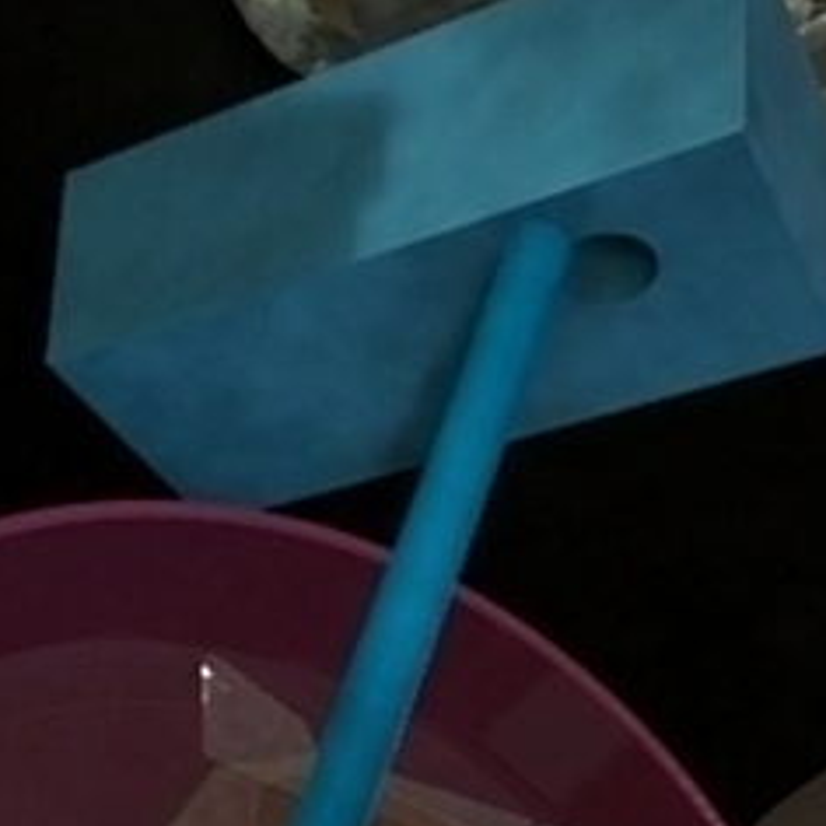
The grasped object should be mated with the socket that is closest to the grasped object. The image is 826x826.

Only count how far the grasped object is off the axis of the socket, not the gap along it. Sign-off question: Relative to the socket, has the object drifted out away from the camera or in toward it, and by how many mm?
In toward the camera, 8.8 mm
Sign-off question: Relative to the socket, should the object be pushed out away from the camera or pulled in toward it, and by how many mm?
Out away from the camera, 8.8 mm
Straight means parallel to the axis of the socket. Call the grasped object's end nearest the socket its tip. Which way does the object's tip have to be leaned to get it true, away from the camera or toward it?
Toward
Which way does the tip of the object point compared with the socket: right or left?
Right
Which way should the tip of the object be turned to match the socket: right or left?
Left
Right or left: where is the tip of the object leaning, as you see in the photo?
right
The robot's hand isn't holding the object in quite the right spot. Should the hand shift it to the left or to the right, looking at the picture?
It should shift it to the right.
